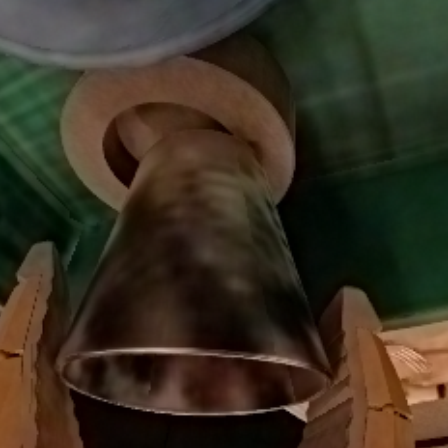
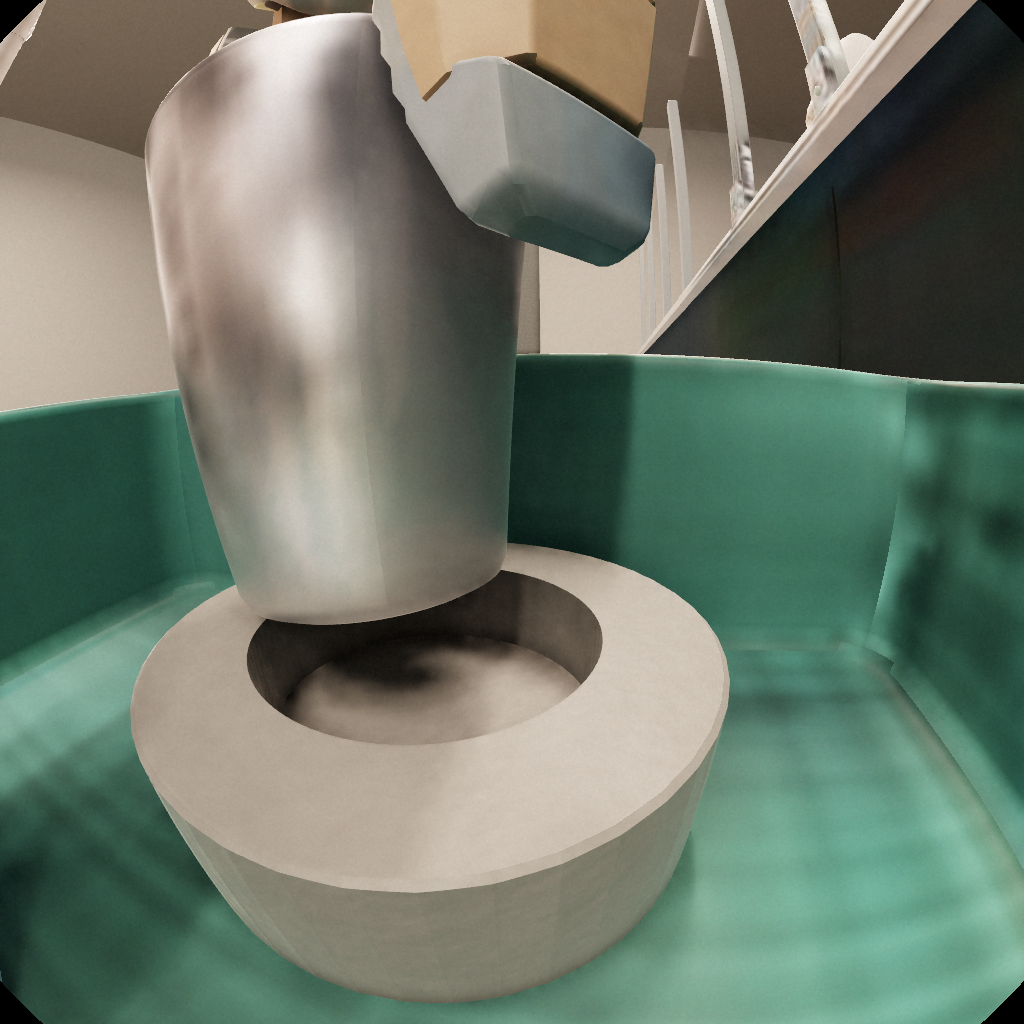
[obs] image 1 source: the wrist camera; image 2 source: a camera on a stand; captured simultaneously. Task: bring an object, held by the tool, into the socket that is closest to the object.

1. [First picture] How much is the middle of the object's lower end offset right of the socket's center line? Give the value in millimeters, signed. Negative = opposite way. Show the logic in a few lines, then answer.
Leading end at (202, 173), socket at (171, 161)
Gap along the axis ≈ 4.3 mm
Pushed straight in, it lands at (204, 164)
Its miss has a component of 31.9 px right
Scale that way ≈ 2.72 px/mm
Offset = 31.9 / 2.72 = 11.7 mm
Final answer: 11.7

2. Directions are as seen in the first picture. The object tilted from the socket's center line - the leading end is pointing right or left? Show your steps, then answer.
Leading end at (202, 173)
50 mm back along its center line: (196, 301)
If it were straight, that would be at (173, 298)
The difference has a component of 22.6 px right
At about 3.51 px/mm, that's 22.6 / 3.51 = 6.4 mm
Its tail end leans asin(6.4 / 50) = 7° that way, so its leading end points left
Final answer: left
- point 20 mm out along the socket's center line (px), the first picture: (159, 202)
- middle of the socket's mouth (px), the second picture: (422, 626)
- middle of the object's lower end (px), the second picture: (374, 581)
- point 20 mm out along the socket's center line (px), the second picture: (412, 498)
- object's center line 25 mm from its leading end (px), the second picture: (353, 430)
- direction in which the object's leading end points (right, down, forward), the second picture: [0.10, 0.98, 0.15]
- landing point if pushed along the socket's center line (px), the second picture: (376, 604)
